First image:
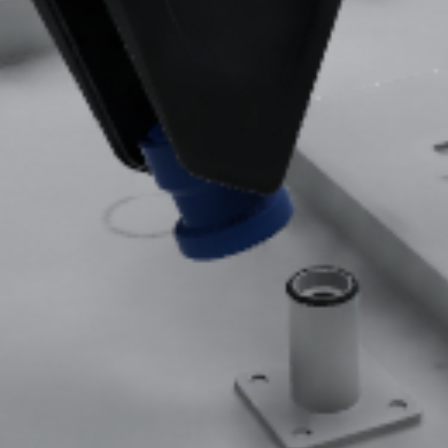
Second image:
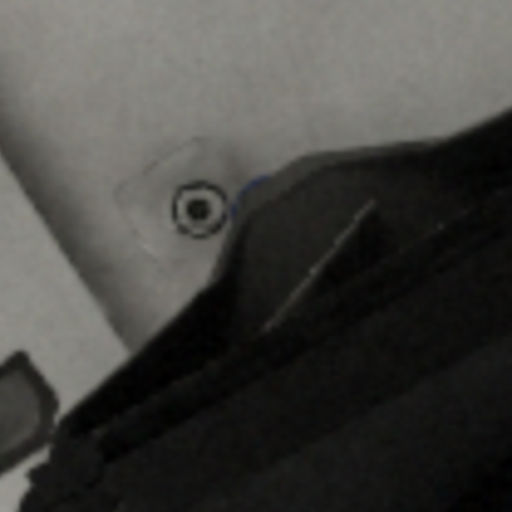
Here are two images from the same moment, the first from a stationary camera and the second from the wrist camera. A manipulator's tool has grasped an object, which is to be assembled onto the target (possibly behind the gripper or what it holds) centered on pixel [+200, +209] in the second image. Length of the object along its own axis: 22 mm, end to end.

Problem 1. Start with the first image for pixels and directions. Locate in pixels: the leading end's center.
(238, 232)

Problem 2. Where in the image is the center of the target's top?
(322, 283)

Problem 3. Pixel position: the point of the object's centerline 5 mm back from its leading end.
(222, 194)

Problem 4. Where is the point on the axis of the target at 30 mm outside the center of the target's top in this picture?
(314, 40)

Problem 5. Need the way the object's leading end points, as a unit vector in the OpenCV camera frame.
[0.39, 0.87, 0.29]

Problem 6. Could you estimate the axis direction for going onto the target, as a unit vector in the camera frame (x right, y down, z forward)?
[0.10, 0.87, 0.48]

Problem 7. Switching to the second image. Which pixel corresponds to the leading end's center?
(272, 221)

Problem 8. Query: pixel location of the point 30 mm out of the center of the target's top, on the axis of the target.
(228, 210)

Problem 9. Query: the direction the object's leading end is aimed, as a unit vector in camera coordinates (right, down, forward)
[-0.43, -0.06, 0.90]

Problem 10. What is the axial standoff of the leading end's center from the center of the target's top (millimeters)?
5.4 mm

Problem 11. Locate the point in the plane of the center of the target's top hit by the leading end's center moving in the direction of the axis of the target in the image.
(265, 221)

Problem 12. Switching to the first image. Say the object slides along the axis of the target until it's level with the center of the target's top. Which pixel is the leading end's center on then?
(241, 272)

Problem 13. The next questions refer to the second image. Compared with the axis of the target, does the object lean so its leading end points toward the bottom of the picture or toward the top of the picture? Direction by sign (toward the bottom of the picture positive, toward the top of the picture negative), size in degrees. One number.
-5

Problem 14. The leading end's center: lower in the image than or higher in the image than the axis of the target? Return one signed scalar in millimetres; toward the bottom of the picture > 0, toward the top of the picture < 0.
+1.7

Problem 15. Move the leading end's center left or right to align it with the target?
left
